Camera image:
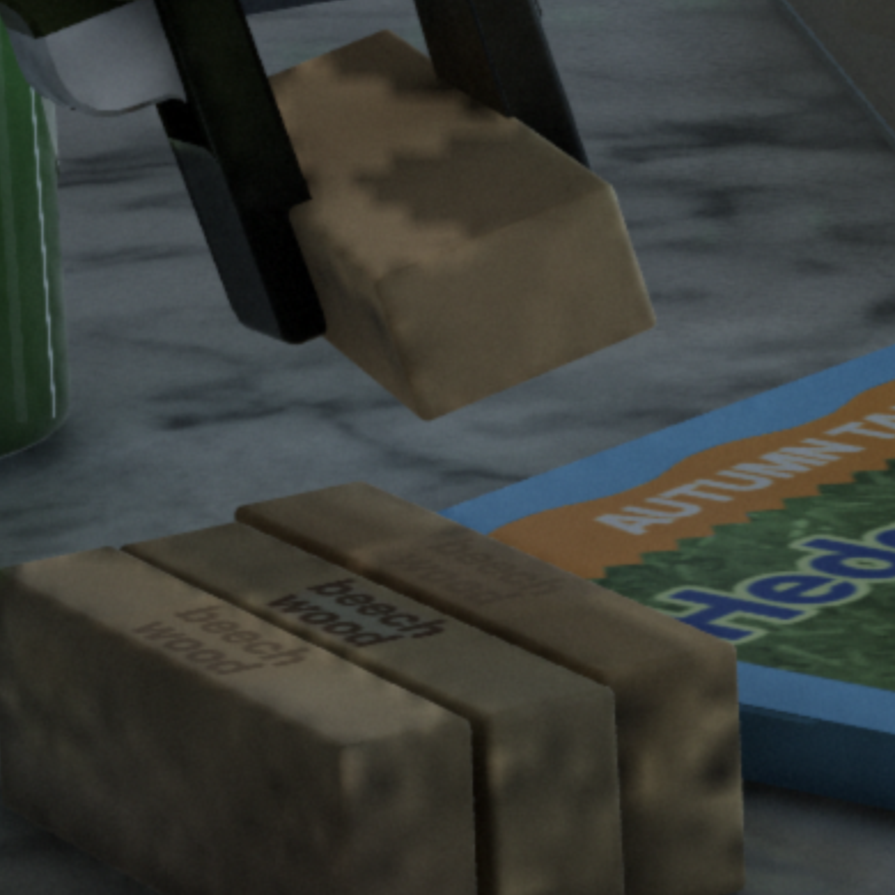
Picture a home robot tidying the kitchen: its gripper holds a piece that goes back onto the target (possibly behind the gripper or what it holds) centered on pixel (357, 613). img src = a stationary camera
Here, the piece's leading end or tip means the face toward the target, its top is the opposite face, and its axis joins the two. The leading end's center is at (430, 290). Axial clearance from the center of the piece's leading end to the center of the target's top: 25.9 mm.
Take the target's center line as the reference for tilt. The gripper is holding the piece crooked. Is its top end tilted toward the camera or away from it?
toward
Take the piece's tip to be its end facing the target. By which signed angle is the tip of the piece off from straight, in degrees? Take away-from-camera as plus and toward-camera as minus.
+4°
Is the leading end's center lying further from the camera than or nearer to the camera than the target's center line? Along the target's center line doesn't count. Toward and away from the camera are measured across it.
further
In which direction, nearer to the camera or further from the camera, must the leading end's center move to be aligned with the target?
nearer
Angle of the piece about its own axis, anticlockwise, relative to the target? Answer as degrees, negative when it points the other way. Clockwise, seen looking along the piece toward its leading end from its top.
-13
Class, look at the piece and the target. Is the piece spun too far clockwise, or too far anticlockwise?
clockwise
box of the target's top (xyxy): [111, 518, 619, 716]
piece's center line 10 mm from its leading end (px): (400, 198)
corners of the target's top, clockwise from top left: (111, 545), (241, 518), (619, 685), (482, 716)
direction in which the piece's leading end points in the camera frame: [0.29, 0.88, 0.38]
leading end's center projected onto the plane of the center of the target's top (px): (445, 540)
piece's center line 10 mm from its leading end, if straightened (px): (425, 192)
